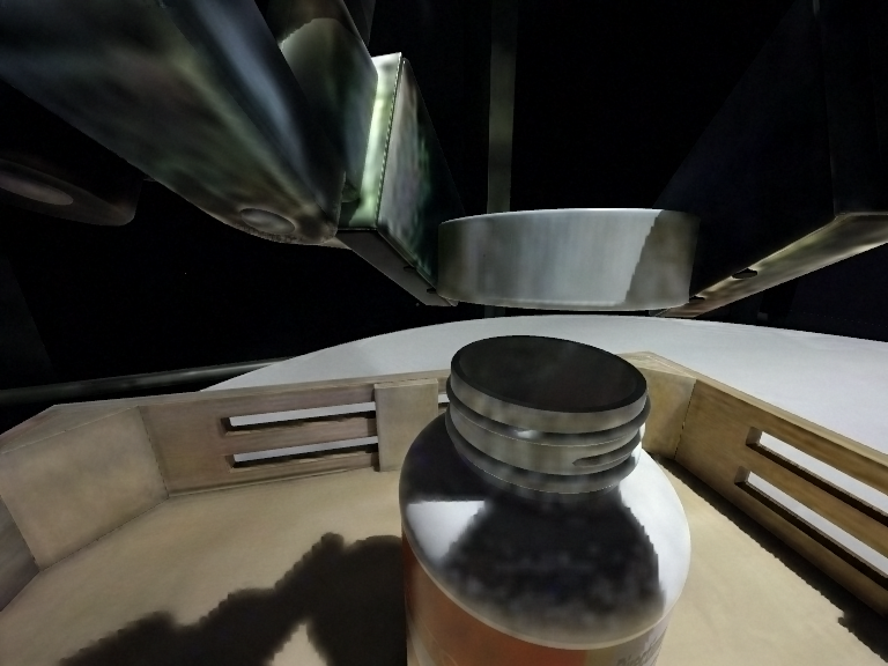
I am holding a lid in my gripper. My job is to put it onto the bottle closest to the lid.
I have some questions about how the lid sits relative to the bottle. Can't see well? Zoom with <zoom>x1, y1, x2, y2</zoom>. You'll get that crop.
<zoom>390, 90, 840, 540</zoom>
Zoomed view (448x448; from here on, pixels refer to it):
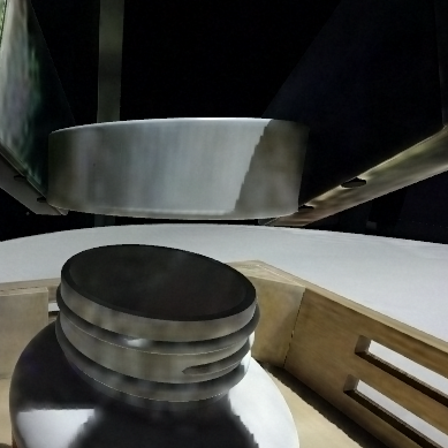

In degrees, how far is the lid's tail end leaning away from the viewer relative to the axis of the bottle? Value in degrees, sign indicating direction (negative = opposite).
5

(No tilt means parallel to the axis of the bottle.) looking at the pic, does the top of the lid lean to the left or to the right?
left

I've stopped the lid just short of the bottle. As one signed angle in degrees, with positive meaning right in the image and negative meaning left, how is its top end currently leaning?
-2°

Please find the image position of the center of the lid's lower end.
(158, 202)

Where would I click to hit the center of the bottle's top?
(151, 272)

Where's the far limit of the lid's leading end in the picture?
(159, 194)

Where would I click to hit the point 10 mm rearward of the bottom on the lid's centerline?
(162, 144)

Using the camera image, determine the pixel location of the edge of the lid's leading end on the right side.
(289, 207)

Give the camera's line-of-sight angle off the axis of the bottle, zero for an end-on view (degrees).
68°

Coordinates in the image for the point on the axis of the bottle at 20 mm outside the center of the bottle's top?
(163, 165)

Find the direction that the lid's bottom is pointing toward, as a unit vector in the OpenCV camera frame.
[0.00, 0.97, 0.22]

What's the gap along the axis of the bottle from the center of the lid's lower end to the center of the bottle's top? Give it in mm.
13.4 mm

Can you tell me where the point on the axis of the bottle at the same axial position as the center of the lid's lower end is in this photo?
(158, 202)

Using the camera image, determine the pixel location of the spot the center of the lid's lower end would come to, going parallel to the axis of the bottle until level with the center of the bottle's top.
(150, 272)

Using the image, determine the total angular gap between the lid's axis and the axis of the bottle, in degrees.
5°
